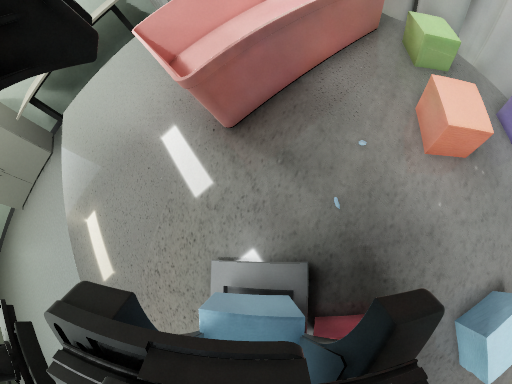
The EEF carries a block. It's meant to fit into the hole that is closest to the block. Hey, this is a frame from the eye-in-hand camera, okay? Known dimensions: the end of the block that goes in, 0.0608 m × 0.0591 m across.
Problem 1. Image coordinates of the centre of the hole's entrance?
[256, 321]

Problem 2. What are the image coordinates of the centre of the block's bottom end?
[250, 327]

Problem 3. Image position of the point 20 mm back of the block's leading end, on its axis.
[250, 335]

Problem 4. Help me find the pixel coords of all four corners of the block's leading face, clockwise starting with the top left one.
[215, 291], [288, 294], [285, 357], [214, 354]

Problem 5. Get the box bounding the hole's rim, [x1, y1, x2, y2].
[223, 285, 293, 355]

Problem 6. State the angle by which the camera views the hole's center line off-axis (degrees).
23

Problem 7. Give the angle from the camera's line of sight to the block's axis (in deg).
19

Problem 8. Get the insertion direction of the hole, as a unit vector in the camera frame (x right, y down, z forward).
[0.27, 0.28, 0.92]

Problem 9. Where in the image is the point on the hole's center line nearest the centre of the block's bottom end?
[250, 327]

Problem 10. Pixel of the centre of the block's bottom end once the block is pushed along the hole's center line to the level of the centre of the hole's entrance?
[256, 321]

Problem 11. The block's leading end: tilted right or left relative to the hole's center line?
left

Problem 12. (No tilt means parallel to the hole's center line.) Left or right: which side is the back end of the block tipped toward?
Right

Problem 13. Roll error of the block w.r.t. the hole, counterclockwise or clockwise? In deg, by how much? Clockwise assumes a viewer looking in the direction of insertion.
1° clockwise
